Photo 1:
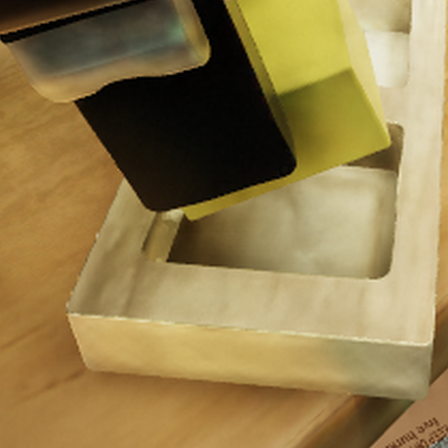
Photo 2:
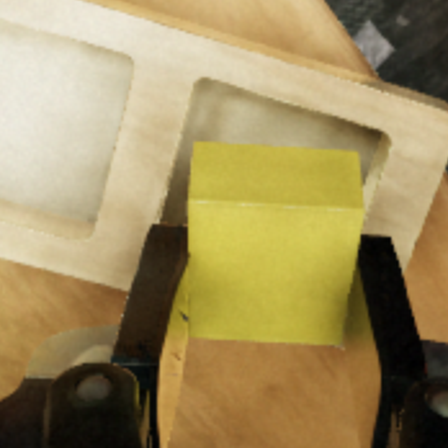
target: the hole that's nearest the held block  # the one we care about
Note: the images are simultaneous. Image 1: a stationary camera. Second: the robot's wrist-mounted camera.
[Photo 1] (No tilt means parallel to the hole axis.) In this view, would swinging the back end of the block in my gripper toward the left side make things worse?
Yes
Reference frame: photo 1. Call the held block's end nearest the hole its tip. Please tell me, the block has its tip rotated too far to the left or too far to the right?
Too far to the right.
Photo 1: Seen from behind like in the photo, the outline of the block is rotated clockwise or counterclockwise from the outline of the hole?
counterclockwise
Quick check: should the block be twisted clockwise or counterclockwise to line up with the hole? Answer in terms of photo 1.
clockwise
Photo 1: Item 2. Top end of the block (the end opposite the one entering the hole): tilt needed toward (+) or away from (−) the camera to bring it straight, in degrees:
-2°
